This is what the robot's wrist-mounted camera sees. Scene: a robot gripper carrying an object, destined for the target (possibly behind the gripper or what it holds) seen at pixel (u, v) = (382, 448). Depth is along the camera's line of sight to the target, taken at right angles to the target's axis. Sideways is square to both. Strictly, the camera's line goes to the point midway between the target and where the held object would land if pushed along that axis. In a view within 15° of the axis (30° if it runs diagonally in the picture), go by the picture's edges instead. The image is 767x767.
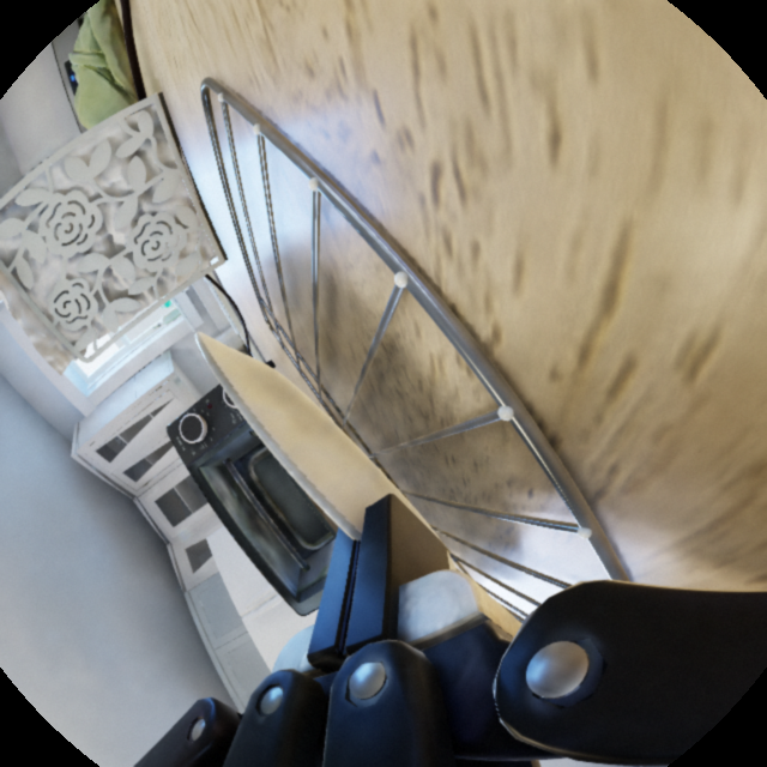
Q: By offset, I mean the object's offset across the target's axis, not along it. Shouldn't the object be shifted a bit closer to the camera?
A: Yes
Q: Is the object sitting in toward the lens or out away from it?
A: out
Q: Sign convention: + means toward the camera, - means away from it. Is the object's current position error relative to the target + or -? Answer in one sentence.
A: The error is -.
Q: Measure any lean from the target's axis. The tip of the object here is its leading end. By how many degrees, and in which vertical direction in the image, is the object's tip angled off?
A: 6° up
